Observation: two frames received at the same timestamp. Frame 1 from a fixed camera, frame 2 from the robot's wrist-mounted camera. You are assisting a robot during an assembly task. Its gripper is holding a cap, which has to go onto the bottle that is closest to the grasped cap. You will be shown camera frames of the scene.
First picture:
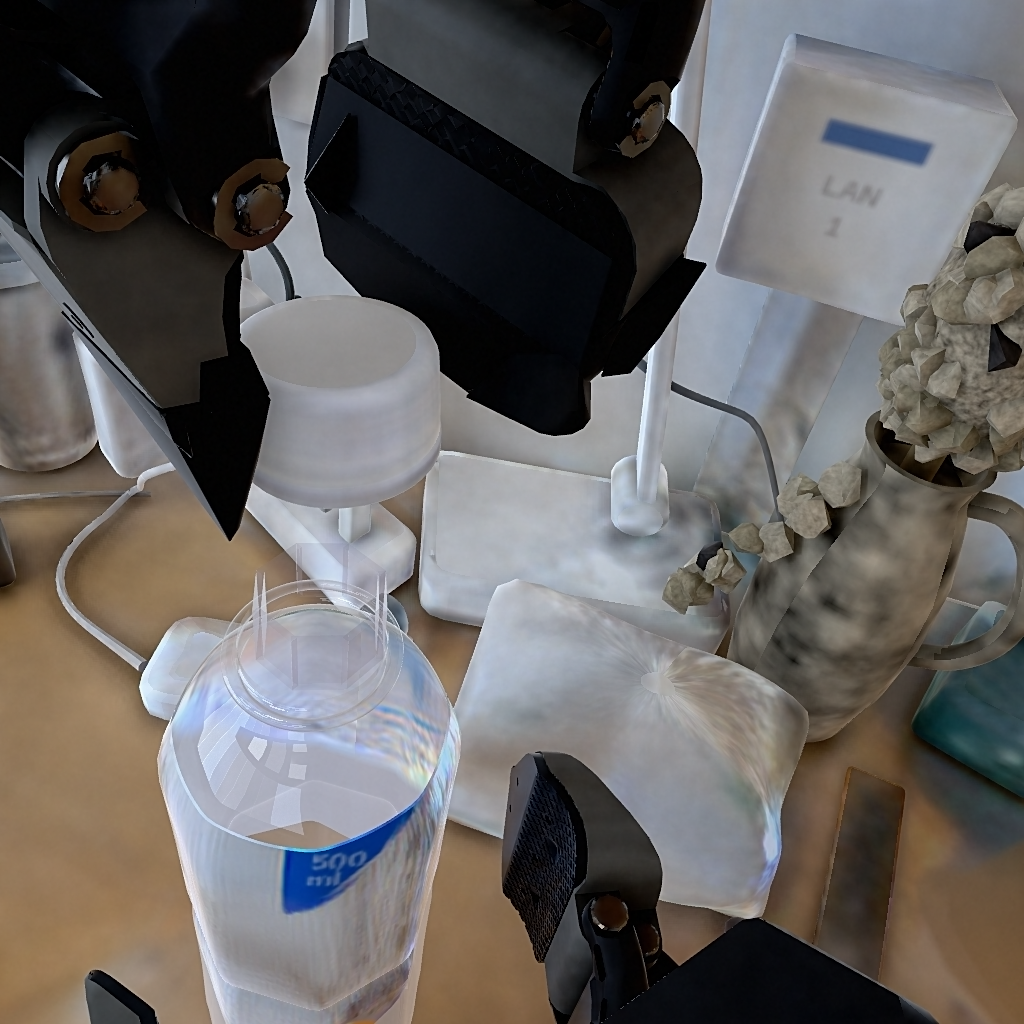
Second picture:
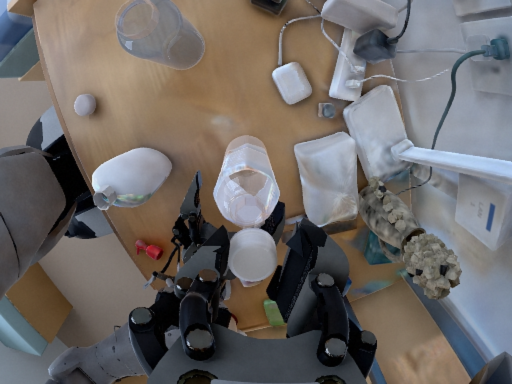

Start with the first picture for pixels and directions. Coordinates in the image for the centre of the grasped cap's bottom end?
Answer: (340, 443)
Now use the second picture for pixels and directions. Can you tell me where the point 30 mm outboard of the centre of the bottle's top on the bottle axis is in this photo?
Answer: (251, 239)
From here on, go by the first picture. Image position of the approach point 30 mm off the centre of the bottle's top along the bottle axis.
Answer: (322, 461)
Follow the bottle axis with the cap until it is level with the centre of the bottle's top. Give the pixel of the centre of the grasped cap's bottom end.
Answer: (336, 597)
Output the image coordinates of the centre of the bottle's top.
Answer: (321, 590)
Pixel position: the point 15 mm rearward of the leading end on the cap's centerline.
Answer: (333, 356)
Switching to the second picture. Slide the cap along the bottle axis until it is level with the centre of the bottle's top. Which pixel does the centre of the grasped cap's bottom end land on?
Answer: (250, 221)
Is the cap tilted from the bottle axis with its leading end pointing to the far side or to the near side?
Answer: Far side
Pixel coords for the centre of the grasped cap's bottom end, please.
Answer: (252, 248)
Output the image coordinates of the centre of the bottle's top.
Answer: (250, 217)
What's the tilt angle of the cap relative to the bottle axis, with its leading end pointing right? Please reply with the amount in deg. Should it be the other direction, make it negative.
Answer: 1
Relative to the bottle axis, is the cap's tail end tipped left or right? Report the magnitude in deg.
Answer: Left, 1 deg
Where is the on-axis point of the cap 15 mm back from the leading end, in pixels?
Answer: (252, 261)
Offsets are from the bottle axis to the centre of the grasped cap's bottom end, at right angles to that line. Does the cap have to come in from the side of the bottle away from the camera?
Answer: Yes
